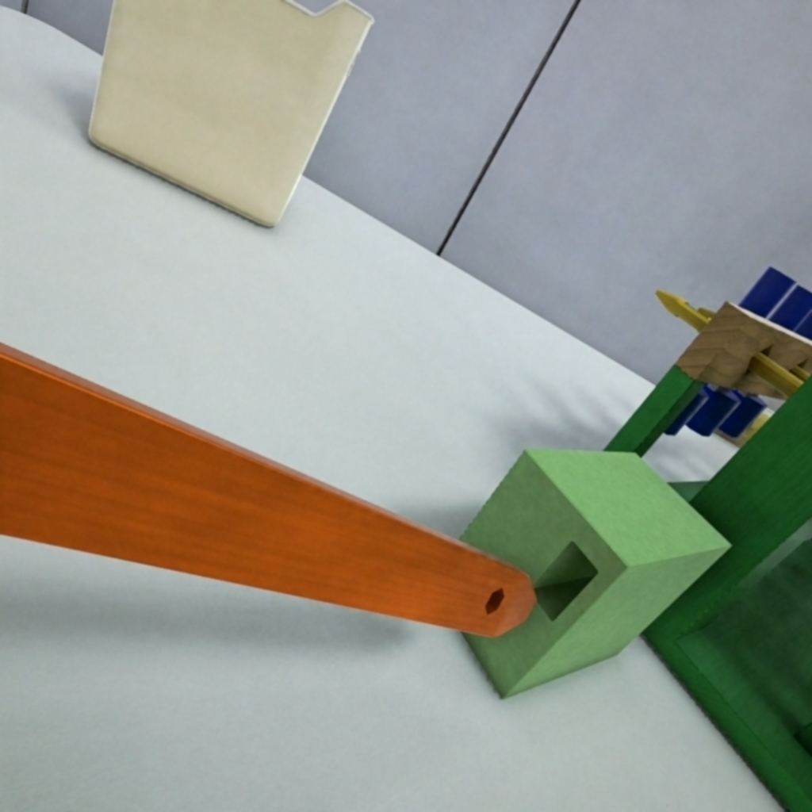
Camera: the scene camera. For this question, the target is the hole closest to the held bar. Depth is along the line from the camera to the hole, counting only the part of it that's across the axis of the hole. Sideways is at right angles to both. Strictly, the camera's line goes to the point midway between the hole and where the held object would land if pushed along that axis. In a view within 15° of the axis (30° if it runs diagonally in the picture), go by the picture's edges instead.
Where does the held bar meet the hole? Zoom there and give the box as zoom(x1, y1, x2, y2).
zoom(270, 400, 660, 790)
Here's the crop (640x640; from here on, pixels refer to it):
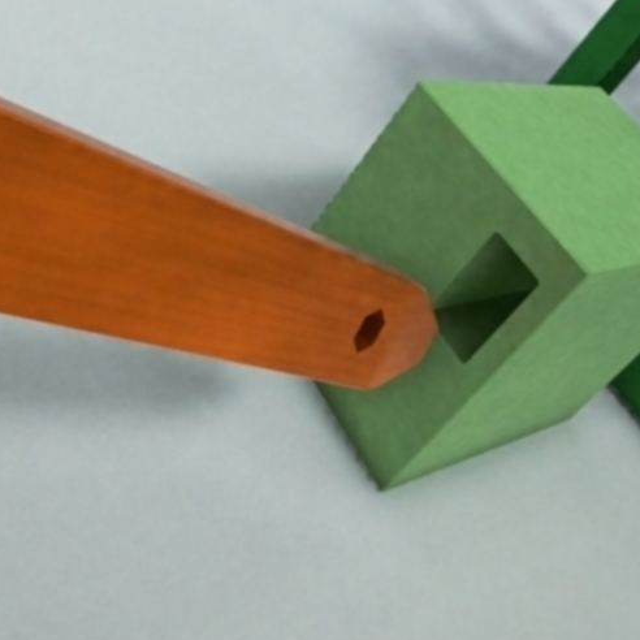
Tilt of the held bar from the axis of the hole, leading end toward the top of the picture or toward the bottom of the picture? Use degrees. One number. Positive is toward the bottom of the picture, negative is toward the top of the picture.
+12
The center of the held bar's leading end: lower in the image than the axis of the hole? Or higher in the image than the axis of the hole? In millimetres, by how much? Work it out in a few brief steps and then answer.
Leading end at (425, 342), hole at (480, 298)
Gap along the axis ≈ 13.8 mm
Pushed straight in, it lands at (486, 327)
Its miss has a component of 29.8 px toward the bottom of the picture
Scale that way ≈ 7.58 px/mm
Offset = 29.8 / 7.58 = 3.9 mm
So: 3.9 mm lower
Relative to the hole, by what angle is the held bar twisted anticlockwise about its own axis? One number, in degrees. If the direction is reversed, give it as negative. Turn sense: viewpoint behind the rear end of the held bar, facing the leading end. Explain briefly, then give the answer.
Across its leading end, its midline runs from (414, 362) to (436, 322)
Matched to the hole, that would run from (409, 356) to (442, 328)
So it's rolled about 21° anticlockwise
So: +21
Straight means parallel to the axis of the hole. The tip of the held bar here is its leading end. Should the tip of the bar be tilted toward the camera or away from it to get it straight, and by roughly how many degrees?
Toward the camera, 17°
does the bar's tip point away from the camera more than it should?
yes
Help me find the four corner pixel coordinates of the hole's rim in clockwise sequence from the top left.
(496, 229), (541, 282), (463, 366), (424, 312)
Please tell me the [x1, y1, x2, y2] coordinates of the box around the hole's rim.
[424, 229, 541, 366]
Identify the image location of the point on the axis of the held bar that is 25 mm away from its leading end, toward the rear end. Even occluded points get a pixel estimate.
(334, 313)
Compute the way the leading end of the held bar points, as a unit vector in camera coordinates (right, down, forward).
[0.56, 0.38, 0.73]
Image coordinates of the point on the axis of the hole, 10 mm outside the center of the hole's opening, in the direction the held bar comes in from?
(436, 307)
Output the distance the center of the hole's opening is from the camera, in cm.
14.8 cm
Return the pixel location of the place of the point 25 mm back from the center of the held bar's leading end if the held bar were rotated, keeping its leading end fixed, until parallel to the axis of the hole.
(290, 375)
